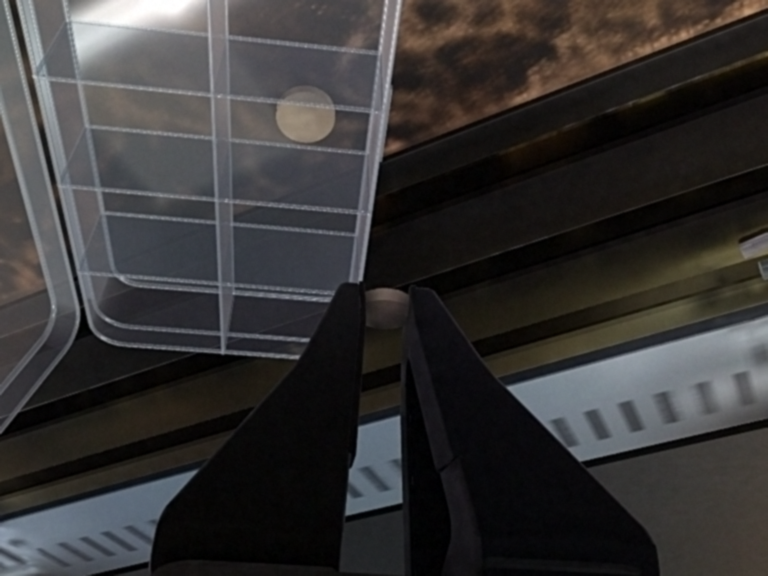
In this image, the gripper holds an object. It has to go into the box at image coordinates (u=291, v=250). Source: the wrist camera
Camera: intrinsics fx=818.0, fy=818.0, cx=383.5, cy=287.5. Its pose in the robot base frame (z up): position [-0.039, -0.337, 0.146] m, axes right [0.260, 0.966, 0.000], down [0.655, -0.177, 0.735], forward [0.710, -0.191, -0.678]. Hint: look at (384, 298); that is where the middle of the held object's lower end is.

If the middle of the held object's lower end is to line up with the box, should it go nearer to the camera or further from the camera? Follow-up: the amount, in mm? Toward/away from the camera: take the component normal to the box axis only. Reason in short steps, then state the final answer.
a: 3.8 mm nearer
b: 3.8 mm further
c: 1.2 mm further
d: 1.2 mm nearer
Leading end at (384, 298), box at (291, 250)
Gap along the axis ≈ 15.7 mm
Pushed straight in, it lands at (384, 242)
Its miss has a component of 12.8 px nearer to the camera
Scale that way ≈ 3.37 px/mm
Offset = 12.8 / 3.37 = 3.8 mm
Answer: b

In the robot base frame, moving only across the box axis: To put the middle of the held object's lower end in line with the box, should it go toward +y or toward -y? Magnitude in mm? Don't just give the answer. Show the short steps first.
Move to the right ≈ -19.6 mm, along [0.34, 0.94, 0.00]
Move further from the camera ≈ 3.8 mm, along [0.94, -0.34, 0.00]
y: -19.6 × 0.94 + 3.8 × -0.34 = -19.7 mm
Answer: -y, 19.7 mm

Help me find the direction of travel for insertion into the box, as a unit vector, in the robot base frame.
[0.00, 0.00, -1.00]

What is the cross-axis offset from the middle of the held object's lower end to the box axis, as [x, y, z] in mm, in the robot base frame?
[-3.0, -19.7, 0.0]

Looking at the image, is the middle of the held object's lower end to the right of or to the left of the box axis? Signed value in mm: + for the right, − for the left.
19.6

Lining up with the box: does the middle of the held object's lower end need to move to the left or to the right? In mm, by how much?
left, 19.6 mm

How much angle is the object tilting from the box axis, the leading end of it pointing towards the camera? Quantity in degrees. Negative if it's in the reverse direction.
13

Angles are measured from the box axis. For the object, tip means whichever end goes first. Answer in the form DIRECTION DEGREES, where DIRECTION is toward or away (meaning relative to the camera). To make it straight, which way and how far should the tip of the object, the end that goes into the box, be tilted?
away 13

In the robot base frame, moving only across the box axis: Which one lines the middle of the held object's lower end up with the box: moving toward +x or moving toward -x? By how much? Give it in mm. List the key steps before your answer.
Move to the right ≈ -19.6 mm, along [0.34, 0.94, 0.00]
Move further from the camera ≈ 3.8 mm, along [0.94, -0.34, 0.00]
x: -19.6 × 0.34 + 3.8 × 0.94 = -3.1 mm
Answer: -x, 3.1 mm

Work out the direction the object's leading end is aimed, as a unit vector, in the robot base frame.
[-0.22, 0.08, -0.97]
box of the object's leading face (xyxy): [354, 283, 414, 312]
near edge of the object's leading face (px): (387, 283)
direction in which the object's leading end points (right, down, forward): [0.02, -0.87, 0.49]
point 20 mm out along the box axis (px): (283, 321)
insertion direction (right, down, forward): [0.00, -0.73, 0.68]
